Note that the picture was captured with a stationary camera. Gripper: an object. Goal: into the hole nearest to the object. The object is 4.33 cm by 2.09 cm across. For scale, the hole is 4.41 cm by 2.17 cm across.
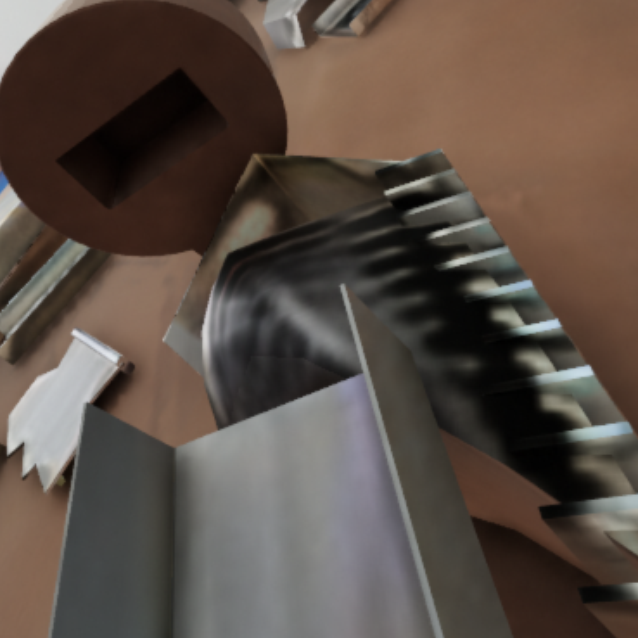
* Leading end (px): (246, 379)
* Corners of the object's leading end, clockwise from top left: (83, 402), (344, 283), (414, 354), (173, 450)
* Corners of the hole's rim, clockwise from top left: (55, 160), (179, 67), (231, 125), (109, 210)
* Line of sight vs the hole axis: 30 degrees
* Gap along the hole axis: 75 mm
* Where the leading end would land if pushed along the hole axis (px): (221, 129)
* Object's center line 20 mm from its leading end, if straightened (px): (262, 544)
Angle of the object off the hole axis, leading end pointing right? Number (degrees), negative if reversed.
-1
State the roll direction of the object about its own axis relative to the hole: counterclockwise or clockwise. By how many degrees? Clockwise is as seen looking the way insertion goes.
Clockwise, 1 degree
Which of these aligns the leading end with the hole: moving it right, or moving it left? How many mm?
Left, 21 mm
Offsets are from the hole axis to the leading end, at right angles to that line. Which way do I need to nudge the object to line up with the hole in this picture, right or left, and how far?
Left, 21 mm
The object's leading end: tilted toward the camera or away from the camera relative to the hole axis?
Toward
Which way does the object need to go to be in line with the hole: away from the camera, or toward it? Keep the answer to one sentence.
It needs to go away from the camera.
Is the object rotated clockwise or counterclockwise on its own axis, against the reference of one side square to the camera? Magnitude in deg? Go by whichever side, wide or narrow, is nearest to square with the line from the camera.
Counterclockwise, 32 degrees
